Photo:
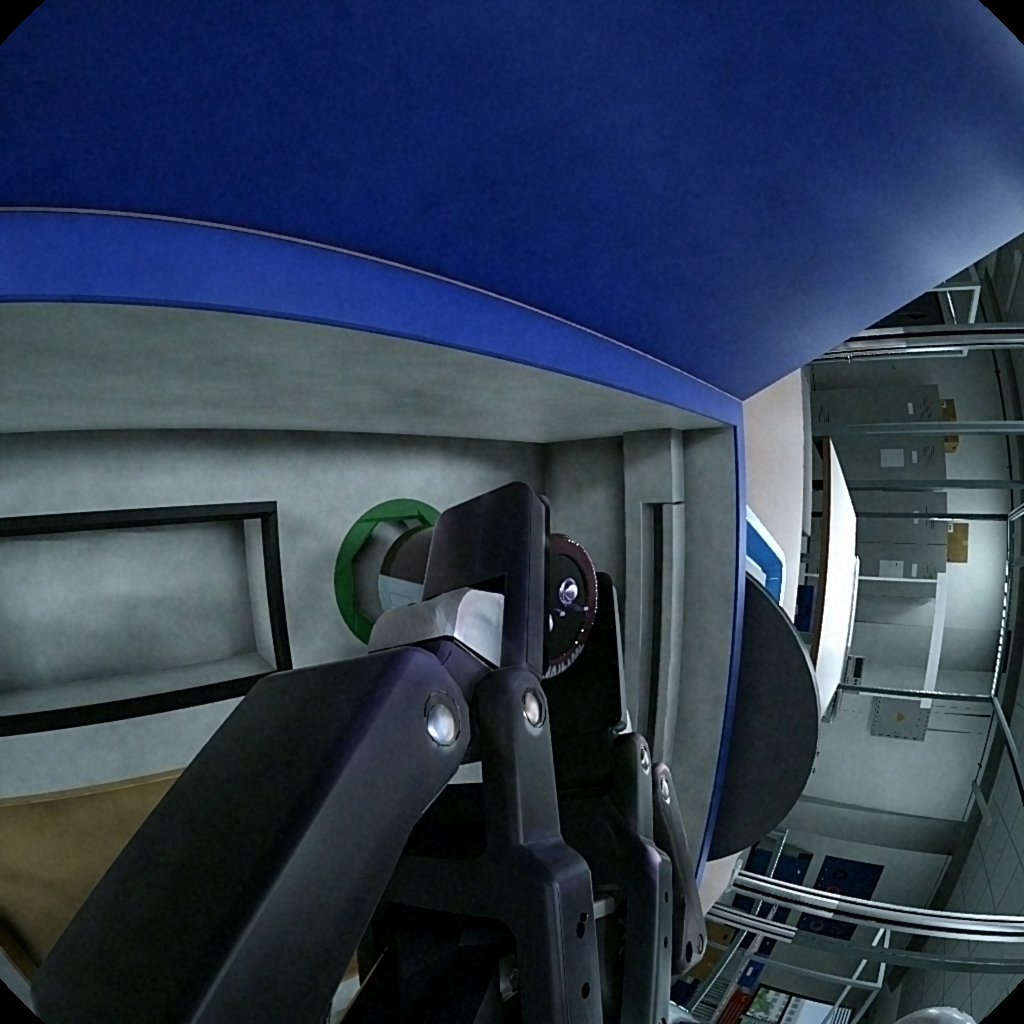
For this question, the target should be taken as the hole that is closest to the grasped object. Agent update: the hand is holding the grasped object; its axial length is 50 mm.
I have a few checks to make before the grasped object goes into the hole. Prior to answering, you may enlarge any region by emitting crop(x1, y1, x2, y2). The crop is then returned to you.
crop(300, 290, 690, 680)
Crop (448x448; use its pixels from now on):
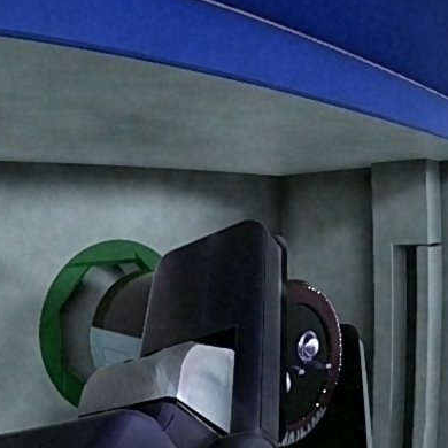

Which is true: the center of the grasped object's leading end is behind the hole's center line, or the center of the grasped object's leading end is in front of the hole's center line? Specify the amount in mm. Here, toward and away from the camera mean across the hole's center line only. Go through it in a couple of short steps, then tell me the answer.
Leading end at [142, 333], hole at [120, 329]
Gap along the axis ≈ 6.9 mm
Pushed straight in, it lands at [126, 330]
Its miss has a component of 6.2 px away from the viewer
Scale that way ≈ 3.35 px/mm
Offset = 6.2 / 3.35 = 1.9 mm
Final answer: behind, 1.9 mm

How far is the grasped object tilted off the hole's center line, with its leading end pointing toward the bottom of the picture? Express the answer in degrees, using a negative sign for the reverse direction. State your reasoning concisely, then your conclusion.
Leading end at [142, 333]
50 mm back along its center line: [313, 368]
If it were straight, that would be at [313, 366]
The difference has a component of 2.5 px toward the bottom of the picture
At about 5.77 px/mm, that's 2.5 / 5.77 = 0.4 mm
Its back end leans asin(0.4 / 50) = 0° that way
Final answer: 0
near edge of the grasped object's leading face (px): [88, 321]
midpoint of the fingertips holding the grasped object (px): [264, 305]
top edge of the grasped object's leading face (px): [155, 271]
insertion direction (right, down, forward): [-0.72, -0.01, 0.69]
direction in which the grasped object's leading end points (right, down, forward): [-0.72, -0.02, 0.70]
